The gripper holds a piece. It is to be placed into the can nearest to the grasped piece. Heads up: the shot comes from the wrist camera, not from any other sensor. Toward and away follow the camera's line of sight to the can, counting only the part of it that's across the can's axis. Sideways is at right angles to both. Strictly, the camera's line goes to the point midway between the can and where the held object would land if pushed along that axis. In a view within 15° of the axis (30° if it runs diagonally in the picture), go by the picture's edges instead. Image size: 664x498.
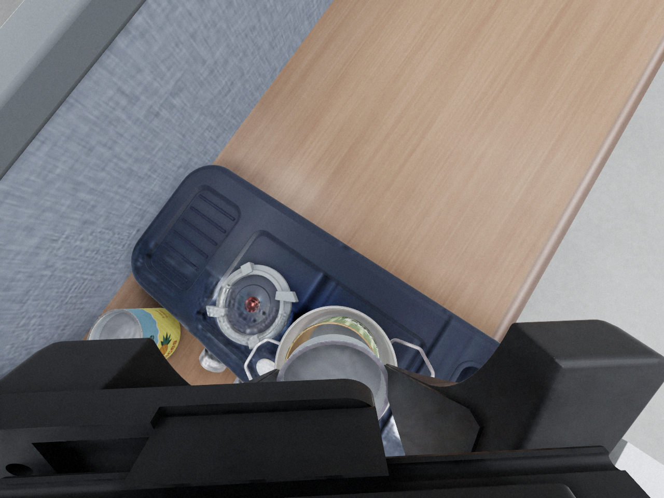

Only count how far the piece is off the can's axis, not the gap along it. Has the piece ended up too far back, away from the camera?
No
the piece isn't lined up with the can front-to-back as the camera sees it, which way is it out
forward, toward the camera
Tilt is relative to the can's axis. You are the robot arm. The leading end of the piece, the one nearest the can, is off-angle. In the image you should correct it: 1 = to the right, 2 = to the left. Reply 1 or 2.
1
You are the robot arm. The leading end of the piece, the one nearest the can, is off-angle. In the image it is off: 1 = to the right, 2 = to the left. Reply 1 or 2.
2
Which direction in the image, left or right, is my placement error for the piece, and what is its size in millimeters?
Right, 3.2 mm
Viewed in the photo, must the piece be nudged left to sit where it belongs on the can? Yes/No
Yes
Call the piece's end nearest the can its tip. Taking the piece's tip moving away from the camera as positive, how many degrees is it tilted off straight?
-15°
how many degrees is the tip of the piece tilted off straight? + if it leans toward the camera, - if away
+15°
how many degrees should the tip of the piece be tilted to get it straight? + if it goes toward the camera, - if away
-15°
